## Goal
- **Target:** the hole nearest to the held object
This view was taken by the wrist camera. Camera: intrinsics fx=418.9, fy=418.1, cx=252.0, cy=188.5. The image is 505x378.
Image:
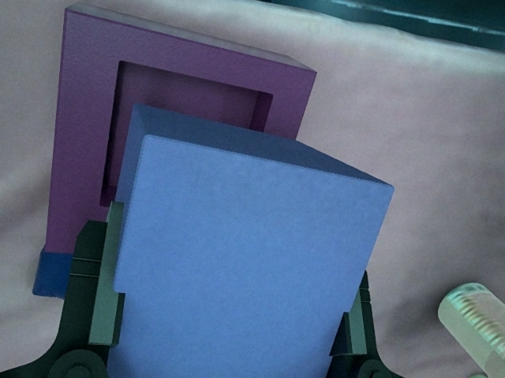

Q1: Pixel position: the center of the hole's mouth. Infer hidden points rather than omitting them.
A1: (186, 151)

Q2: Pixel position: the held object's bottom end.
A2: (203, 203)

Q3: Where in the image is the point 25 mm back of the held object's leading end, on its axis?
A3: (215, 225)

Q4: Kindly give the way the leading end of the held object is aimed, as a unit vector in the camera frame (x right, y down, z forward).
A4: [-0.29, -0.29, 0.91]

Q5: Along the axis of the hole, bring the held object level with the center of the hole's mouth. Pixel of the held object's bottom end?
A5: (193, 168)

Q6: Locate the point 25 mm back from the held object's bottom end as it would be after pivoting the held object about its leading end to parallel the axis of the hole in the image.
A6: (212, 235)

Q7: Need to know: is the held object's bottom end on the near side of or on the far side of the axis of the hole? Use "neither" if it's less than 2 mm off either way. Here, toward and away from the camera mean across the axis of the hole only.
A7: Far side

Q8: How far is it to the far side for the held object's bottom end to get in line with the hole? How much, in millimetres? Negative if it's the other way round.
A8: -10.0

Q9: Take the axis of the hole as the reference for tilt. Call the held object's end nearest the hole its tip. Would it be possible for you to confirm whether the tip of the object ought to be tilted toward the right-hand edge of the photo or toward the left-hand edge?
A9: It ought to be tilted toward the right-hand edge.

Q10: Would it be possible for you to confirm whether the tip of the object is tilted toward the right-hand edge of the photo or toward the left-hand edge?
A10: It is tilted toward the left-hand edge.

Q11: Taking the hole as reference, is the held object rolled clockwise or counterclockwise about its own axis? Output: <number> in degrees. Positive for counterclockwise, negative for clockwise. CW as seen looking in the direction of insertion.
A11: -2.5

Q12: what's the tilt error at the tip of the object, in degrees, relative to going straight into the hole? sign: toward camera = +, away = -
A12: -8.7°

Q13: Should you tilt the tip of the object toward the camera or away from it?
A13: toward
